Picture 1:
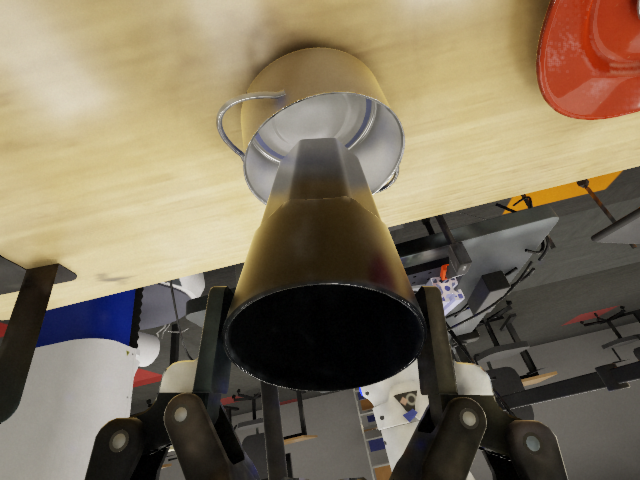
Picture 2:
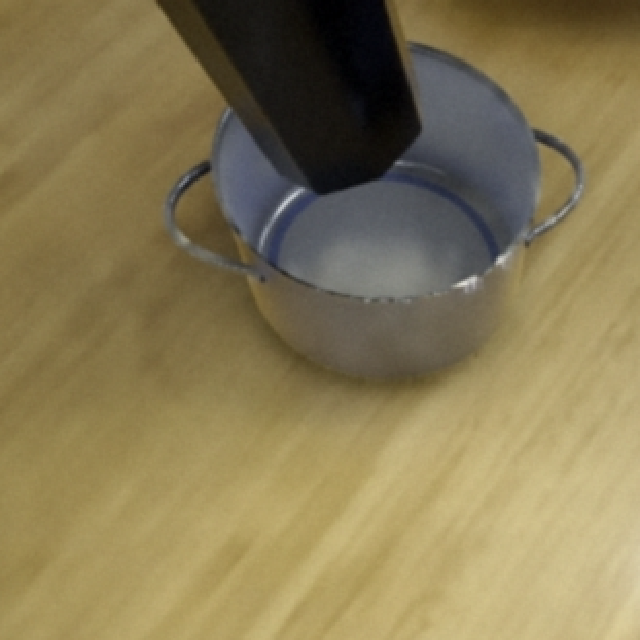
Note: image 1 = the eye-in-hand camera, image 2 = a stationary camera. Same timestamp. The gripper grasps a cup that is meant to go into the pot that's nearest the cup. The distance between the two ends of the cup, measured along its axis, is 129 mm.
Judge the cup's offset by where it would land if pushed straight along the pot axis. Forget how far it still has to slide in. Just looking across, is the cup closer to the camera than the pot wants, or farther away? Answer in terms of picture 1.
closer
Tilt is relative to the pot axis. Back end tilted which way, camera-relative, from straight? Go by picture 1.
Toward the camera.
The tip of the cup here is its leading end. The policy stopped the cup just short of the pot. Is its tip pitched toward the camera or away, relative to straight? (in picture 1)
Its tip is pitched away from the camera.
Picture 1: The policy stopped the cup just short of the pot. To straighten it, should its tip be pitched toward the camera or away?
Its tip should be pitched toward the camera.
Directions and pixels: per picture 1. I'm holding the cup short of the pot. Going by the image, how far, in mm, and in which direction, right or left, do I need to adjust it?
5.6 mm, right
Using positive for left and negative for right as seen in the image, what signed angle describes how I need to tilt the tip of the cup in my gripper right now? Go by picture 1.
6°
